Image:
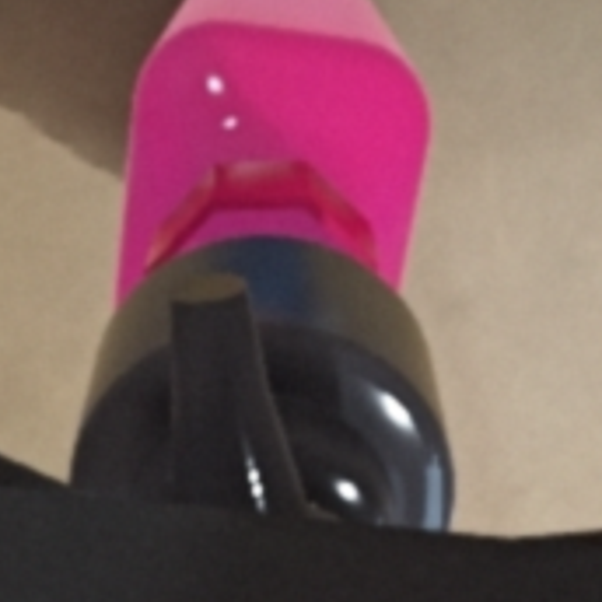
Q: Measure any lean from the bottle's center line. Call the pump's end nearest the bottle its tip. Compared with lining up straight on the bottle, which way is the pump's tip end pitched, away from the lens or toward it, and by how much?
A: Toward the lens, 5.5°
